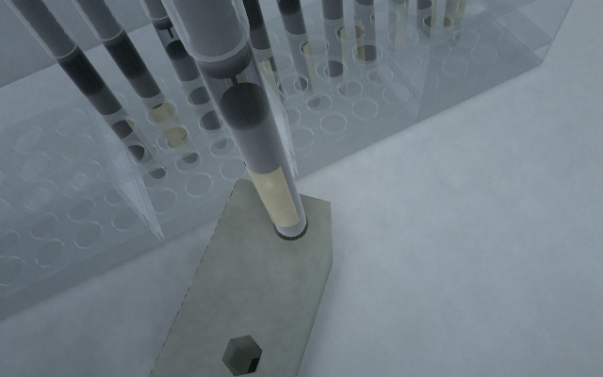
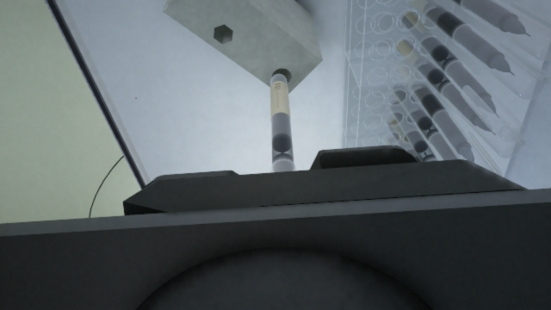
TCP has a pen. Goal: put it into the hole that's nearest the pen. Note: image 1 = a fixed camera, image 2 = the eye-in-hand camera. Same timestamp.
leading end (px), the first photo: [292, 224]
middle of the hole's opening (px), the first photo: [291, 223]
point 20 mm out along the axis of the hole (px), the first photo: [284, 195]
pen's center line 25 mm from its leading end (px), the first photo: [278, 190]
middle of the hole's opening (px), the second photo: [281, 77]
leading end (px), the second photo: [278, 79]
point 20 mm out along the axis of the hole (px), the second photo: [283, 96]
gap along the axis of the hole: 3 mm
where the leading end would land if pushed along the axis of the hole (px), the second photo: [278, 77]
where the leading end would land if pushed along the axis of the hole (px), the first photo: [292, 228]
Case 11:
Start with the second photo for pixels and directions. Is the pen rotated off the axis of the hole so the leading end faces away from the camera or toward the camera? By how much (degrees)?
away, 3.8 degrees
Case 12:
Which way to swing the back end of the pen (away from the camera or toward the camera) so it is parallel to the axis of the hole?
away
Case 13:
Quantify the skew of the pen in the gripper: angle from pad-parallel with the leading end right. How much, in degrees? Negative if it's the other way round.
-1.0
